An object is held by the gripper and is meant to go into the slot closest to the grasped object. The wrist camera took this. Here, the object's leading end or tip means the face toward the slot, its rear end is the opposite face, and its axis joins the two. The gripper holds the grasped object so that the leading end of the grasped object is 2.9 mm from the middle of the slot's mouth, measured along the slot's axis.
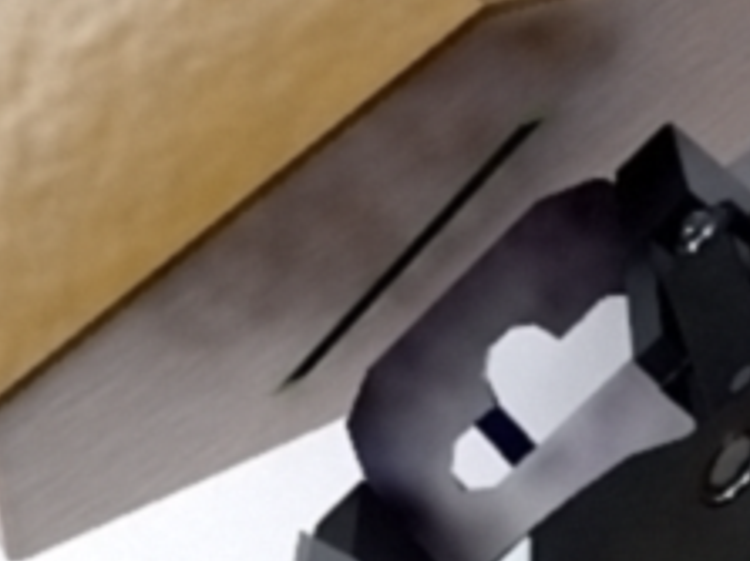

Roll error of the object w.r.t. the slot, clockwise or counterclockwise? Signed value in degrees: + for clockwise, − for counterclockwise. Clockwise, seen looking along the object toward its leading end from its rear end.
+20

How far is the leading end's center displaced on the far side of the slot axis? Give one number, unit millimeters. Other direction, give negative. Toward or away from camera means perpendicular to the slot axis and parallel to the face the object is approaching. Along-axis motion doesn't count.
+7.7

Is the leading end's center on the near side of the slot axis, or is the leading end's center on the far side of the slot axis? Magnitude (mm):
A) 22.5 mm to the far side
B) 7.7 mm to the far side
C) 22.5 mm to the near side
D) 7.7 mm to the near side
B

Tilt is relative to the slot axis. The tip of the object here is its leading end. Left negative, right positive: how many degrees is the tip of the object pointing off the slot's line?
-6°

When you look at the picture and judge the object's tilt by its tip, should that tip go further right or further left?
The tip should go further right.

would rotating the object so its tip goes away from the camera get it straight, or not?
yes

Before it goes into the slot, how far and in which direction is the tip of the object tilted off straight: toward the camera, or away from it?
3° toward the camera
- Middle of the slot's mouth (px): (404, 260)
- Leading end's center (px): (453, 285)
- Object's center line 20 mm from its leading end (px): (594, 445)
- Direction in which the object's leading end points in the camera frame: [-0.65, -0.72, 0.23]
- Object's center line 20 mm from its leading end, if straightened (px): (576, 458)
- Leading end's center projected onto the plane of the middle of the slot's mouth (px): (436, 261)
